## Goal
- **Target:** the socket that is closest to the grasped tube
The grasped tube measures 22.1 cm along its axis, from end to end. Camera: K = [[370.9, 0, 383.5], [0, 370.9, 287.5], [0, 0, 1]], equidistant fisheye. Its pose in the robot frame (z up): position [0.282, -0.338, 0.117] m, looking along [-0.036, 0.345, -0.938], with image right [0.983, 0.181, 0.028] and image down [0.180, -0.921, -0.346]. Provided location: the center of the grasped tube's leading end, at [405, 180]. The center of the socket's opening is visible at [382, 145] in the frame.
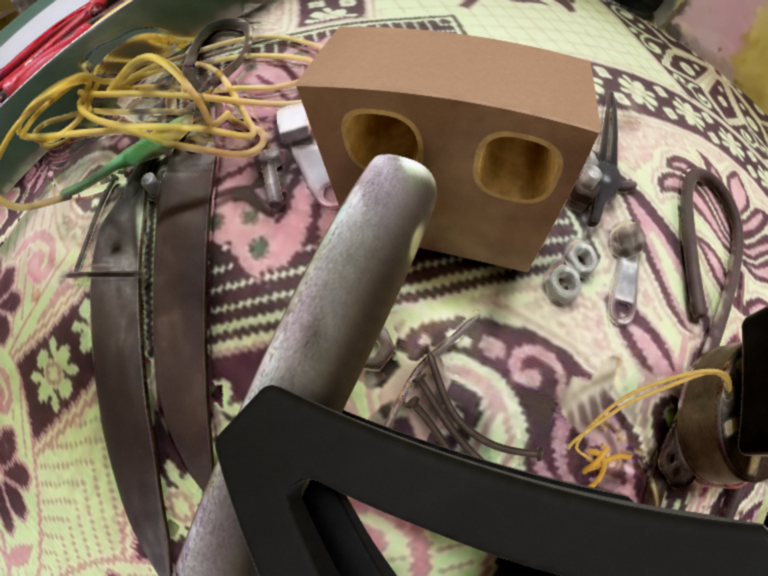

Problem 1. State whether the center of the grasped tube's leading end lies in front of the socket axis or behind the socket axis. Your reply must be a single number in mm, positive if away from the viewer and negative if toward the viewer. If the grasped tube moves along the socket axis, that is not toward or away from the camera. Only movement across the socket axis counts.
-2.4
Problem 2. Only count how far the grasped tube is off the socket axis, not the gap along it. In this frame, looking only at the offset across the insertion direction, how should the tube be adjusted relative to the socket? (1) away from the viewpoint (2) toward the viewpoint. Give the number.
1
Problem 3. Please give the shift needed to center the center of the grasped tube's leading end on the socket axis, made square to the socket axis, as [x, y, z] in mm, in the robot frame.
[-8.0, 0.9, -1.0]
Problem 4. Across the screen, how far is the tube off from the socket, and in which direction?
7.7 mm to the right
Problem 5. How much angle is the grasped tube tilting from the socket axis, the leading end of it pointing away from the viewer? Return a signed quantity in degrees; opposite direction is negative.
-2.6
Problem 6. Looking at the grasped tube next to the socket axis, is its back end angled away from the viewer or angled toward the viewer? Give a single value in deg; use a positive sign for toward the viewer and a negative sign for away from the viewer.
-2.6
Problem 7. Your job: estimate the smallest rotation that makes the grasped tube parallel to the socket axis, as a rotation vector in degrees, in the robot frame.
[-1, 0, 7]
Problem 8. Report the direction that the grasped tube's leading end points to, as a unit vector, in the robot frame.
[0.22, 0.97, 0.02]
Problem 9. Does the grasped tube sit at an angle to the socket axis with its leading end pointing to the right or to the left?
right
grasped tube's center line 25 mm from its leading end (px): [356, 278]
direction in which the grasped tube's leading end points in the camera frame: [0.40, -0.87, 0.31]
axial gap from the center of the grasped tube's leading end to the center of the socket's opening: 9.3 mm
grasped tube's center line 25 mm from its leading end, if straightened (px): [370, 282]
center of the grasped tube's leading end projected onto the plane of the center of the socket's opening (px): [415, 151]
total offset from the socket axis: 8.1 mm
